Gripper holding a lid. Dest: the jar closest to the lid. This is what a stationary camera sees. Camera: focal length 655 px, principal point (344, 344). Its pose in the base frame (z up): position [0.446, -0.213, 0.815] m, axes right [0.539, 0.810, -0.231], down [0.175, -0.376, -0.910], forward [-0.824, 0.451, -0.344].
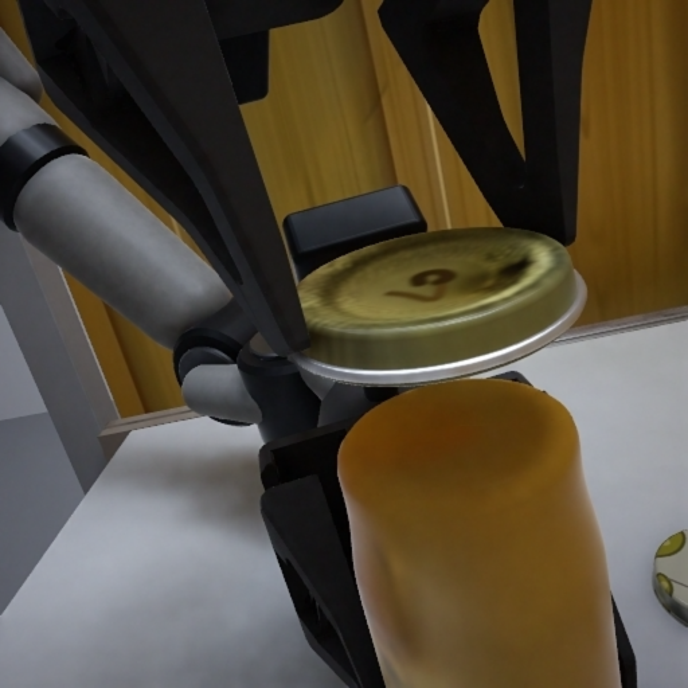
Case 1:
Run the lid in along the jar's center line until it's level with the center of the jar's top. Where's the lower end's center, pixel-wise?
(453, 429)

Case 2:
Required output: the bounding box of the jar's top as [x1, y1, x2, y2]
[340, 375, 565, 491]

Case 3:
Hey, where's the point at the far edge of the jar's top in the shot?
(440, 378)

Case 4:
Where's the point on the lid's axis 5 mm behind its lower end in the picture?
(426, 292)

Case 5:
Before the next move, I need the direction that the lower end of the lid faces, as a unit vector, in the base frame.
[-0.07, 0.02, -1.00]

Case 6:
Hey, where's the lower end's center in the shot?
(430, 315)

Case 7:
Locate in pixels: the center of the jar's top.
(449, 425)

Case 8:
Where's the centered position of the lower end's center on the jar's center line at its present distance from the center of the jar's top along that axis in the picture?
(426, 312)

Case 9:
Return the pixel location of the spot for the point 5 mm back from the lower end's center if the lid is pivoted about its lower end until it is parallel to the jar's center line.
(425, 291)

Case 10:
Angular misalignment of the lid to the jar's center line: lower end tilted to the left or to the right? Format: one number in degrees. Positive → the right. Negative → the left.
-1

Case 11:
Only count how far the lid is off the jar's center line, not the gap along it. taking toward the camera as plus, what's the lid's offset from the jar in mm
+2.2 mm

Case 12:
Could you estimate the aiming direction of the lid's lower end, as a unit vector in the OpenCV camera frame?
[0.21, 0.89, 0.41]

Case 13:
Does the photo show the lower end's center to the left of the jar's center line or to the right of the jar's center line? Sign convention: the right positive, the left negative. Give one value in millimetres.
0.6

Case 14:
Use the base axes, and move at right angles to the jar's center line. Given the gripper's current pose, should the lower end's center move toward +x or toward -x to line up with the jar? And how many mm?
2.1 mm -x

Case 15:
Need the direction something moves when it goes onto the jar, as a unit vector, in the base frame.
[0.00, 0.00, -1.00]

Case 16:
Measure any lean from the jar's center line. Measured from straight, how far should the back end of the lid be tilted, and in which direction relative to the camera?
4°, away from the camera
